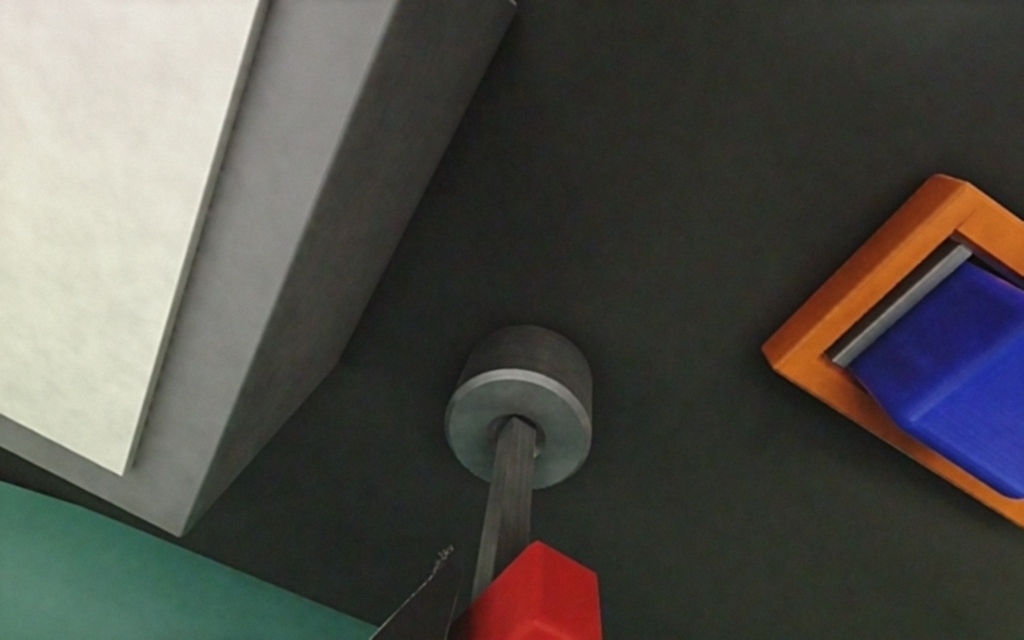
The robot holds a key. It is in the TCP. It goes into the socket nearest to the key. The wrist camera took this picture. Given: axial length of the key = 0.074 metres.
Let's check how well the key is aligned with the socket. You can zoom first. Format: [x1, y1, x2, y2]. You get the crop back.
[420, 330, 610, 520]
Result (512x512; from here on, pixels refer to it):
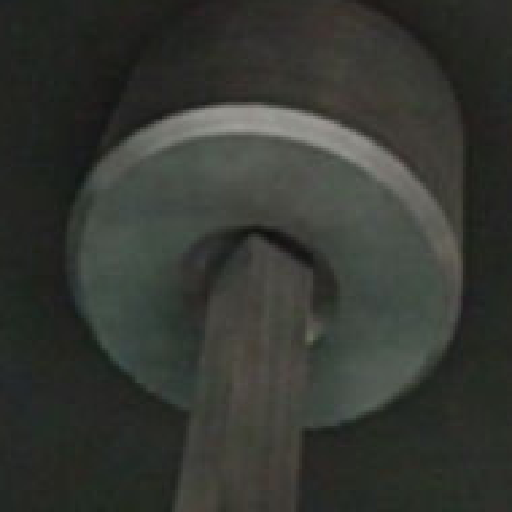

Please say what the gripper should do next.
Tilt the key's back end 3° left and 2° farther from the camera, pivoting on its leading end. Shift the key 4 mm farther from the camera. Then push it straight in.
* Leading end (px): (263, 272)
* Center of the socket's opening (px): (257, 289)
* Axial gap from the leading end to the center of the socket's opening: 2 mm
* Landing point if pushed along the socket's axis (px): (266, 258)
